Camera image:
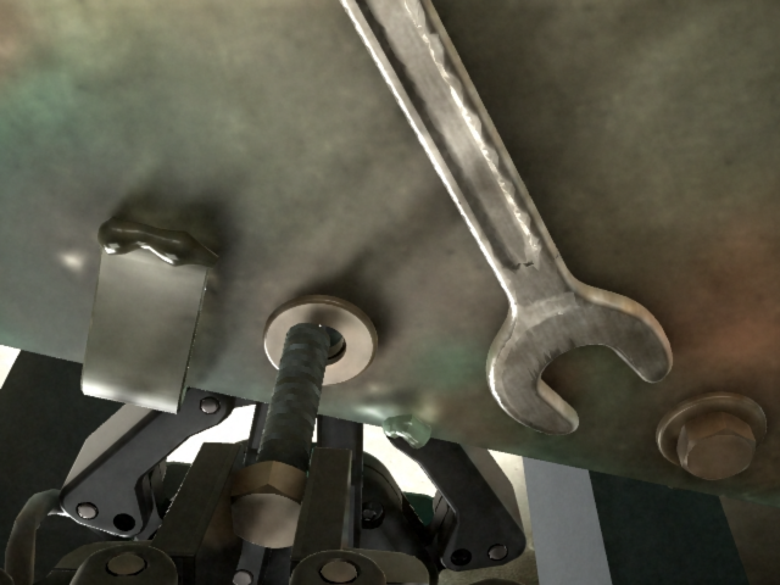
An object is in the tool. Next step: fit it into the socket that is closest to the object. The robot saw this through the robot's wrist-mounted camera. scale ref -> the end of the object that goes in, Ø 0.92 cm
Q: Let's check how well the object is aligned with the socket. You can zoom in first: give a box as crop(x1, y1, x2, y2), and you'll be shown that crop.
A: crop(210, 270, 400, 460)
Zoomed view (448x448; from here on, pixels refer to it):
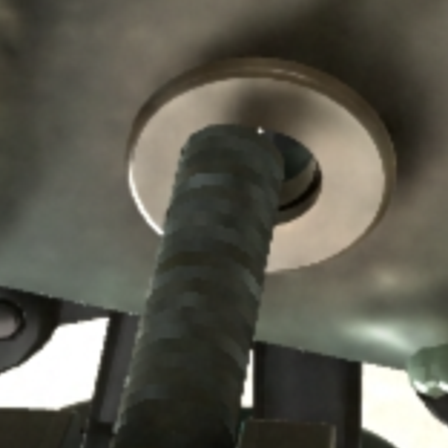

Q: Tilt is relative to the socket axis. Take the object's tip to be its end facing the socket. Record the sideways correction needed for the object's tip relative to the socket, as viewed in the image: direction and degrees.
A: Left, 3°

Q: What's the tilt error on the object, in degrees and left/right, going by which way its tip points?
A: 3° right

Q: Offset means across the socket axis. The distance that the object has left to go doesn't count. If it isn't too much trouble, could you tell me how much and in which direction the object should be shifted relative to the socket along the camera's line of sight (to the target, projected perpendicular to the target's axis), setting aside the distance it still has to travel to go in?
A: 3 mm away from the camera

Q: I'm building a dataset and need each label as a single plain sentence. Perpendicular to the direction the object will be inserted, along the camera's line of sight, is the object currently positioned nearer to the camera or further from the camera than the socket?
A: It is positioned nearer to the camera.

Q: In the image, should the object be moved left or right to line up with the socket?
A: Right

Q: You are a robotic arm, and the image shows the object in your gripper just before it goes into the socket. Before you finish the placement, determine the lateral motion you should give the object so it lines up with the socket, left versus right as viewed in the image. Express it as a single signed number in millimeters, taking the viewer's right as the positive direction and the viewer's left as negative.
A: +2 mm

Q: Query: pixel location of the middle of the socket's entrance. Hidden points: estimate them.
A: (259, 178)

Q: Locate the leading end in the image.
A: (233, 158)

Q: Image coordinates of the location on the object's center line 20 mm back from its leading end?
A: (198, 323)

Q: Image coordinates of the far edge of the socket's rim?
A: (253, 226)

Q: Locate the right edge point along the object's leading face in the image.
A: (286, 166)

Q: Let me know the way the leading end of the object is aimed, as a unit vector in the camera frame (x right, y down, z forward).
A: [0.07, -0.61, 0.79]

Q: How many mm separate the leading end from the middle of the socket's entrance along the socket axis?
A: 1 mm

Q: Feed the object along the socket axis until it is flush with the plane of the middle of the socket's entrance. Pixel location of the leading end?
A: (234, 147)

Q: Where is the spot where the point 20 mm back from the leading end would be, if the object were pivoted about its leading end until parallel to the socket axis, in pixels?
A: (211, 320)
